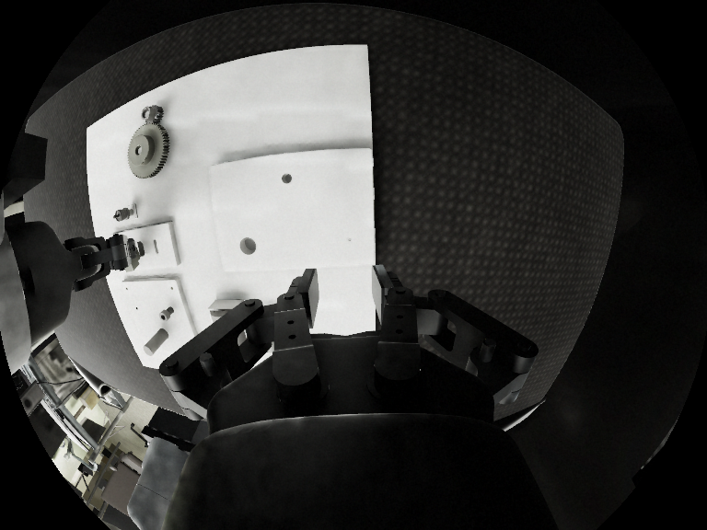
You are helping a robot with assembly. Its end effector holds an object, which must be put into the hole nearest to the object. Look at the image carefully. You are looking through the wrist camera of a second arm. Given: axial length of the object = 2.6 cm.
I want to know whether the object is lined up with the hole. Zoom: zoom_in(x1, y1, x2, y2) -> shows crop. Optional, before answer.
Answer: zoom_in(90, 200, 190, 300)
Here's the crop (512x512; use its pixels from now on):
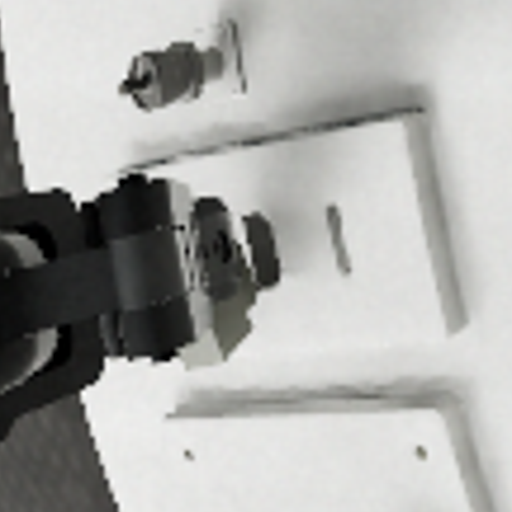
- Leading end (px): (237, 272)
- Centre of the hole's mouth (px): (262, 251)
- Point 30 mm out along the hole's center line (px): (177, 291)
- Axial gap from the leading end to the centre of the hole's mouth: 6.2 mm
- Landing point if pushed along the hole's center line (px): (254, 264)
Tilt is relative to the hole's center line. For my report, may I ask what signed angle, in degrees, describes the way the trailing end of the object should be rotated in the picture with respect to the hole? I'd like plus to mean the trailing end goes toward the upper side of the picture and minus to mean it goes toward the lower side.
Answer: +12°
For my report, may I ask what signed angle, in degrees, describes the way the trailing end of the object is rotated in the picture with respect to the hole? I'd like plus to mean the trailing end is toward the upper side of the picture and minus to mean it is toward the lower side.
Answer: -12°
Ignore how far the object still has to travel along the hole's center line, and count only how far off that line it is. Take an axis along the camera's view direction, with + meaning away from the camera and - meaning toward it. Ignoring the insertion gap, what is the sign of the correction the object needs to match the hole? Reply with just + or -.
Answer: -
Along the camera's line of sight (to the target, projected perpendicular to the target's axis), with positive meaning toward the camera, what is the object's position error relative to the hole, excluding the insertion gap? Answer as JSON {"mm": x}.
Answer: {"mm": -4.7}
